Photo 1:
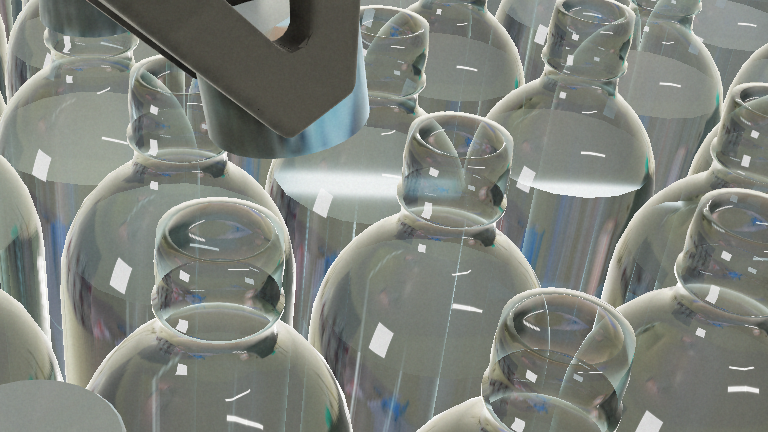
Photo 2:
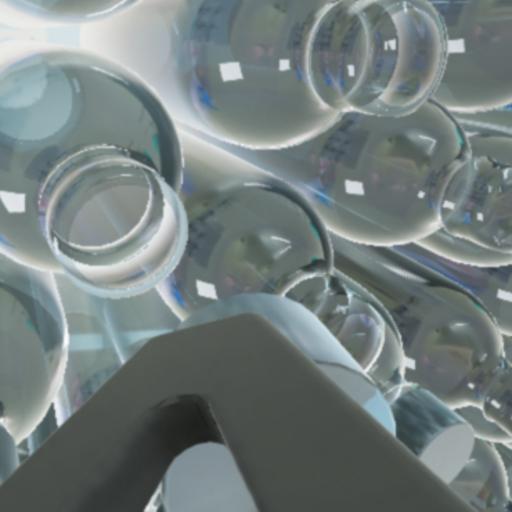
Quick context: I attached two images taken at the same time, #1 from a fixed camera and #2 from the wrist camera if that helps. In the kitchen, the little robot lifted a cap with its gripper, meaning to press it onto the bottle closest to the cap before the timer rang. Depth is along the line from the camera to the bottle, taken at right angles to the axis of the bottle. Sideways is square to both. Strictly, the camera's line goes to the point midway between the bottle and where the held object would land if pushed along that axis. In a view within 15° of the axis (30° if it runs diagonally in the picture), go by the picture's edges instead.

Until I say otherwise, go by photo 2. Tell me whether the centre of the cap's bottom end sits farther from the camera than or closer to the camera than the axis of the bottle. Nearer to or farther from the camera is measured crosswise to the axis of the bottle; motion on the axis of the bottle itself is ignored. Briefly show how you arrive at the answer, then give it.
Photo 2: leading end at (243, 381), bottle at (125, 238)
Photo 1: leading end at (288, 118), bottle at (220, 230)
Let g be the gap along the axis, d the offset away from photo 2's camera, and s the offset to the right in photo 2
s ≈ 1.8 mm
In photo 2 it looks 26.6 mm out along the axis: 0.44 g + 0.9 d - 0.02 s = 26.6
In photo 1 it looks 19.6 mm out along the axis: 0.83 g - 0.42 d + 0.36 s = 19.6
Solving: g = 30.3 mm, d = 14.8 mm
Final answer: Farther
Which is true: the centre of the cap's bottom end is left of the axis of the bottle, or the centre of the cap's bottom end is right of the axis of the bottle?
Right
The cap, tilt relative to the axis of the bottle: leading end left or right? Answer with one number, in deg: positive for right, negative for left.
8
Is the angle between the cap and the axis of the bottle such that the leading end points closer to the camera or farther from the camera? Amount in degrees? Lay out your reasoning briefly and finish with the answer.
Leading end at (243, 381)
10 mm back along its center line: (267, 430)
If it were straight, that would be at (280, 430)
The difference has a component of 7.4 px closer to the camera
At about 5.19 px/mm, that's 7.4 / 5.19 = 1.4 mm
Its tail end leans asin(1.4 / 10) = 8° that way, so its leading end points farther from the camera
Final answer: Farther, 8°
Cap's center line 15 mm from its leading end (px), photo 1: (276, 37)
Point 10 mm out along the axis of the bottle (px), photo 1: (221, 186)
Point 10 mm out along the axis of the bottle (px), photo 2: (141, 260)
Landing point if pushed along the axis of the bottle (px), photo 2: (173, 287)
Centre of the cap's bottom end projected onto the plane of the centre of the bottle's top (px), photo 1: (279, 262)
